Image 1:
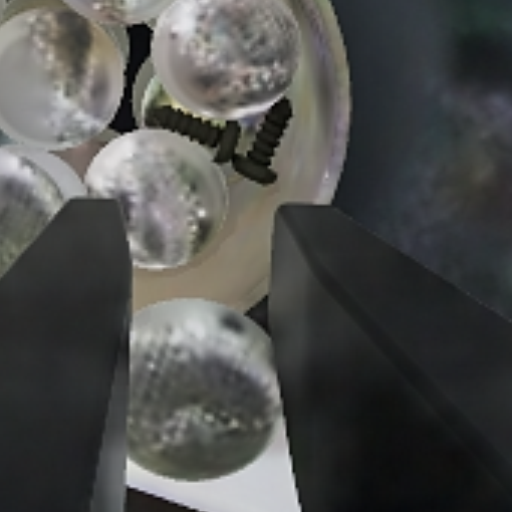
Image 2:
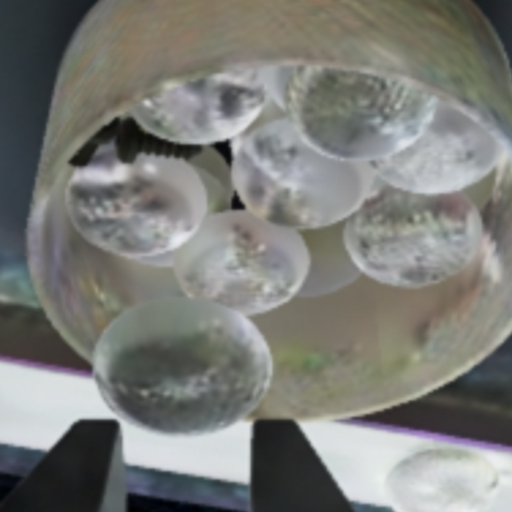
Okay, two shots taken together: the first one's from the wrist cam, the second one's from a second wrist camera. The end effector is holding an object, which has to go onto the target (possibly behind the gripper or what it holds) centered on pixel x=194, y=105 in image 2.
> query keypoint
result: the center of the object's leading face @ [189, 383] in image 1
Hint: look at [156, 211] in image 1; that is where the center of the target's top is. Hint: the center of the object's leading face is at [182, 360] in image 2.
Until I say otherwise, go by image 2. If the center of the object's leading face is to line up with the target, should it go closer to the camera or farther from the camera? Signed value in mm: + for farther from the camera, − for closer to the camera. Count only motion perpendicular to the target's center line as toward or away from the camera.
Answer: 0.1

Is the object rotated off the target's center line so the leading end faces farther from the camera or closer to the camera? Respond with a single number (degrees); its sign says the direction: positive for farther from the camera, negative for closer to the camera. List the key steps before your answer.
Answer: If it were straight, the object would be seen about 49° from end-on
It's seen about 45° from end-on
Its back end leans 49 - 45 = 4° closer to the camera, so its leading end points farther from the camera
So: 4
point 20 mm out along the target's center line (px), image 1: [169, 298]
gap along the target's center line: 34.6 mm
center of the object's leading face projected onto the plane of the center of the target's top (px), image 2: [189, 104]
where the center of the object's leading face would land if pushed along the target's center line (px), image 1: [161, 212]

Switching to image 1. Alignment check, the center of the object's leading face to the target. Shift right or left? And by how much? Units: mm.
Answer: left, 0.5 mm
